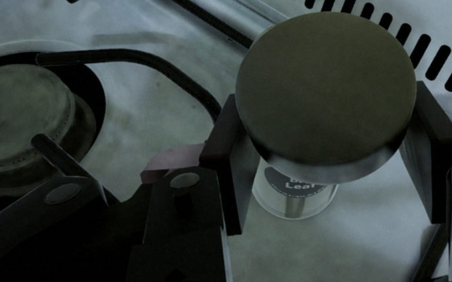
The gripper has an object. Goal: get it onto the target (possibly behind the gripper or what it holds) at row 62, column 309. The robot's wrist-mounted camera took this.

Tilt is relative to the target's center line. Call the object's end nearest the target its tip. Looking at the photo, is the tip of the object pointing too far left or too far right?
It's pointing too far right.

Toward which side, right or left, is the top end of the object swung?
left

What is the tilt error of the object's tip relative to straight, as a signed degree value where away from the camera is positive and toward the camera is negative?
+4°

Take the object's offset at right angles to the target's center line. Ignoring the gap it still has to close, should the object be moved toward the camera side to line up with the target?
No

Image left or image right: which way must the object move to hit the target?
Image left

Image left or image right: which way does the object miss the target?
Image right
